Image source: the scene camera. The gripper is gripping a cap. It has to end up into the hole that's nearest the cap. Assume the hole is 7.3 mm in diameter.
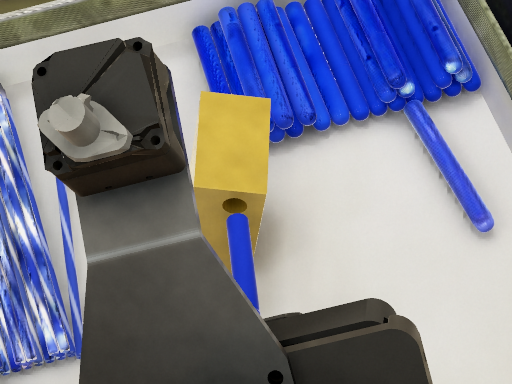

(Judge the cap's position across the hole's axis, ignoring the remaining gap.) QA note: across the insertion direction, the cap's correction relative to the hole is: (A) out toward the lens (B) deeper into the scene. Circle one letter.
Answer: B
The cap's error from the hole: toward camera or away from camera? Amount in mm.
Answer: Toward camera, 1.3 mm.
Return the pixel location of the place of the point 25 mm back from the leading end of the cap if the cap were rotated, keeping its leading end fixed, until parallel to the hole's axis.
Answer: (233, 289)
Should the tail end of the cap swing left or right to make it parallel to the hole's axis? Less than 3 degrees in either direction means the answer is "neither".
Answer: Left
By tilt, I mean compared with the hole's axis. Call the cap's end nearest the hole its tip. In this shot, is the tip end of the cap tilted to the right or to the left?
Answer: It's tilted to the left.
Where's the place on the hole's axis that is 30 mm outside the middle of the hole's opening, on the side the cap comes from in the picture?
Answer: (230, 288)
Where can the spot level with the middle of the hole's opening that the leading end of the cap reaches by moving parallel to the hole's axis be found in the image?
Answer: (237, 203)
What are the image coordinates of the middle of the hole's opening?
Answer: (234, 205)
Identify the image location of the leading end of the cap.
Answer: (237, 219)
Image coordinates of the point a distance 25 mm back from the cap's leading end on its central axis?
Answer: (245, 287)
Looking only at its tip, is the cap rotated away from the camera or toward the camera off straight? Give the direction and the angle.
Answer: Away from the camera, 2°
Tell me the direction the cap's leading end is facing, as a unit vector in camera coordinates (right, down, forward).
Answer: [-0.10, -0.76, 0.64]
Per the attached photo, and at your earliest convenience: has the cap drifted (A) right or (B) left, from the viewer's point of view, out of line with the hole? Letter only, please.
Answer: A
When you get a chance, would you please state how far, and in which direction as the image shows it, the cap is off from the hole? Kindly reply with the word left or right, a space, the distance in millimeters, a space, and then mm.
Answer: right 0.9 mm
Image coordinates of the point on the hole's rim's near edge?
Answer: (235, 198)
